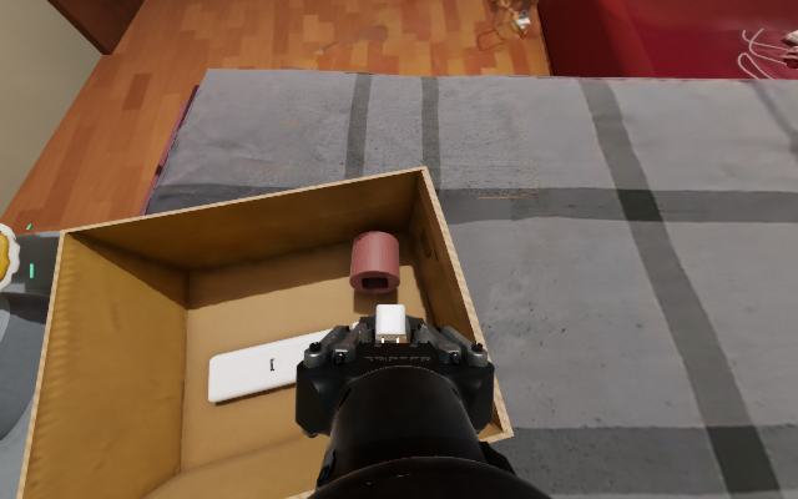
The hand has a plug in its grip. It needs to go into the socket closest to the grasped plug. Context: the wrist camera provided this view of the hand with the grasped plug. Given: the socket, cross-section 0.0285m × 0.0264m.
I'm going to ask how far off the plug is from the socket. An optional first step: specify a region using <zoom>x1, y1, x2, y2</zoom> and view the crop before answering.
<zoom>320, 240, 450, 370</zoom>
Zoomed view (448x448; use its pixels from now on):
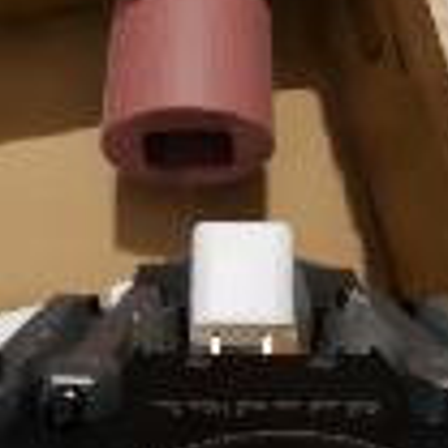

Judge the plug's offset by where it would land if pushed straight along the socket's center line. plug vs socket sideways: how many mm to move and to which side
15.6 mm, left

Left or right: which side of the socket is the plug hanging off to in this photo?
right

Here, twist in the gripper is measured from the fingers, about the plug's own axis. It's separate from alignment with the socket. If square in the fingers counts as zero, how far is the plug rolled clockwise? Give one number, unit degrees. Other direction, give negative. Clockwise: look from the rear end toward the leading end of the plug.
0.8

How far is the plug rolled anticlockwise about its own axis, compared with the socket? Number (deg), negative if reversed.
-4.2

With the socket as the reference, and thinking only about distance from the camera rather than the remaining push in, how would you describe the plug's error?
Closer to the camera than the target

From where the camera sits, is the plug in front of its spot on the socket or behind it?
in front

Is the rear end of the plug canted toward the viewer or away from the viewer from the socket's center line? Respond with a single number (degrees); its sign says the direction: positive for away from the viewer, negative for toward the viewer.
1.9

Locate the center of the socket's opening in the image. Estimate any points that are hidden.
(188, 150)

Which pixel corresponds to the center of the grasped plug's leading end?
(241, 234)

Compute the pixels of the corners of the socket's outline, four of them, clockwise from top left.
(137, 131), (233, 129), (235, 167), (147, 169)

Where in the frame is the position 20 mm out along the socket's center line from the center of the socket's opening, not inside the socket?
(187, 210)

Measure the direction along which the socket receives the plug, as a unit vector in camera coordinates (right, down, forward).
[-0.04, -0.82, 0.57]

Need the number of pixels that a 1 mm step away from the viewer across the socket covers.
1.4

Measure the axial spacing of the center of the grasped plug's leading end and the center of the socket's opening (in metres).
0.0322 m

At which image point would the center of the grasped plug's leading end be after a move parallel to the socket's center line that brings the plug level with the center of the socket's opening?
(239, 132)

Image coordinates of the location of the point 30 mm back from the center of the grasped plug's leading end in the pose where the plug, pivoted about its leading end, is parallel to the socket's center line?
(243, 344)
